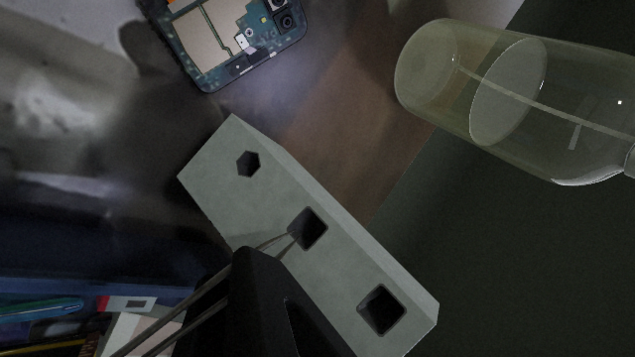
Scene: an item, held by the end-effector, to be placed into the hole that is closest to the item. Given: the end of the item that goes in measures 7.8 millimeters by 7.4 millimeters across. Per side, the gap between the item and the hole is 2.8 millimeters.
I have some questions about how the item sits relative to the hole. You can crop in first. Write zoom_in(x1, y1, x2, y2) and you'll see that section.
zoom_in(250, 170, 360, 280)
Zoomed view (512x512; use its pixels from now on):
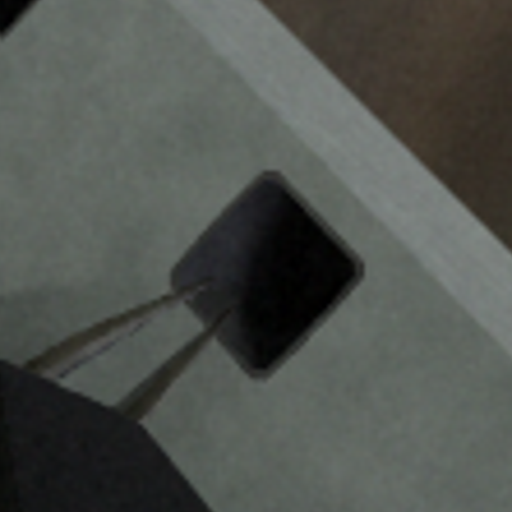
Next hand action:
Swing the item's back end 13° toward the top of the picture and 11° further from the camera, pivoting on its leading end. Twist it 12° anticlockwise, as seen from its back end. Shift the item 2.4 mm toward the top of the picture. Then slide it straight in.
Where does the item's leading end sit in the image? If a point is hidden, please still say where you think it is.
(223, 293)
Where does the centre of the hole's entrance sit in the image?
(264, 273)
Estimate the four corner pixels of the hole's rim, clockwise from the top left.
(268, 171), (362, 271), (261, 378), (171, 276)
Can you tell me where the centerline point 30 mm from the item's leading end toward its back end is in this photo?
(110, 377)
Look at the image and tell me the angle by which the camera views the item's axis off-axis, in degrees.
18°
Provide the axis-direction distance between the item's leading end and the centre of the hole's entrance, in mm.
9.8 mm
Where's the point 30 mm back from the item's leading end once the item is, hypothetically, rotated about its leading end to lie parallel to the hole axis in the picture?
(50, 264)
